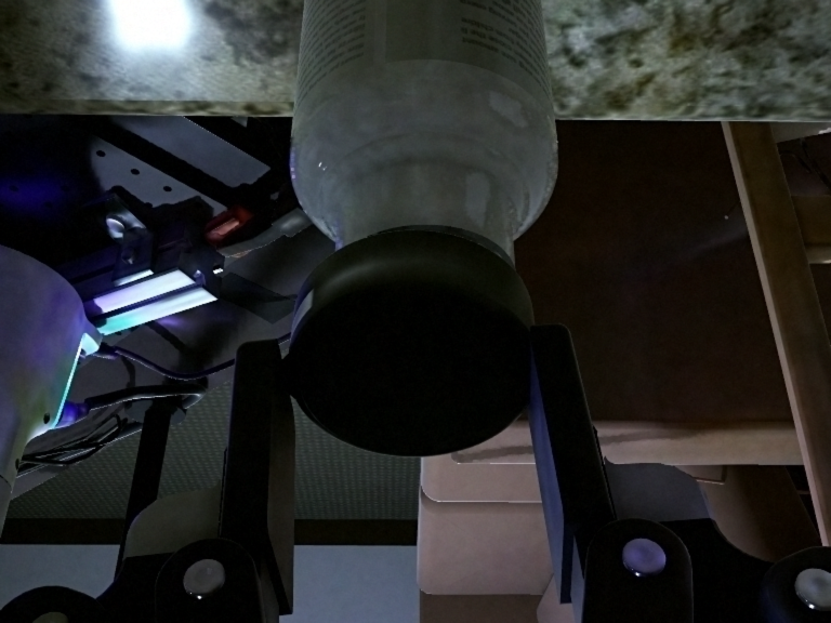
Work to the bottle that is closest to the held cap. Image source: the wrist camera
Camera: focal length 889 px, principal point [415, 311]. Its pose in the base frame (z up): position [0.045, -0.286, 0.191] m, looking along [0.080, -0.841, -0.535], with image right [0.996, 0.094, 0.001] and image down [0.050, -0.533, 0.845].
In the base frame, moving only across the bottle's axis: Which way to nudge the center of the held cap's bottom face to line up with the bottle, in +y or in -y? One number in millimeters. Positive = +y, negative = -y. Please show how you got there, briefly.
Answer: Move right ≈ 1.9 mm, along [0.99, 0.10, 0.00]
Move away from the camera ≈ -0.1 mm, along [0.10, -0.99, 0.00]
y: 1.9 × 0.1 + -0.1 × -0.99 = 0.3 mm
=> 0.3
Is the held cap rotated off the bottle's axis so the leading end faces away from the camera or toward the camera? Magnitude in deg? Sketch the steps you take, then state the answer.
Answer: If it were straight, the held cap would be seen about 58° from end-on
It's seen about 44° from end-on
Its tail end leans 58 - 44 = 14° toward the camera, so its leading end points away from the camera
=> Away, 14°
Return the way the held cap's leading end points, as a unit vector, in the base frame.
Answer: [0.02, -0.25, -0.97]
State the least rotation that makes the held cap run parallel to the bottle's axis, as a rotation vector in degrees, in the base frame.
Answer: [14, 1, 0]
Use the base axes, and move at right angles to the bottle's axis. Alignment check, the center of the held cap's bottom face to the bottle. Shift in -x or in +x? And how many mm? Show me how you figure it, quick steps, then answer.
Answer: Move right ≈ 1.9 mm, along [0.99, 0.10, 0.00]
Move away from the camera ≈ -0.1 mm, along [0.10, -0.99, 0.00]
x: 1.9 × 0.99 + -0.1 × 0.1 = 1.9 mm
=> +x, 1.9 mm
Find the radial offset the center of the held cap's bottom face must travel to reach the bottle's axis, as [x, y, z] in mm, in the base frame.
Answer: [1.9, 0.3, 0.0]
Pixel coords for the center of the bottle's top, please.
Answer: [424, 280]
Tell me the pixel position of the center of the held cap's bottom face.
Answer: [413, 322]
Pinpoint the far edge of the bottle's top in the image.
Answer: [424, 328]
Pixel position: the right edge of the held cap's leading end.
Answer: [532, 320]
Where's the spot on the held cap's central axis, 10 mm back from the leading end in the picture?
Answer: [413, 365]
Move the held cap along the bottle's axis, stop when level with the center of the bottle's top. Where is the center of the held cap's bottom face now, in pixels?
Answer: [413, 280]
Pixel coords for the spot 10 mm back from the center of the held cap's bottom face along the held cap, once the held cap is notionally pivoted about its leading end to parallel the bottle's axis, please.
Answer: [413, 374]
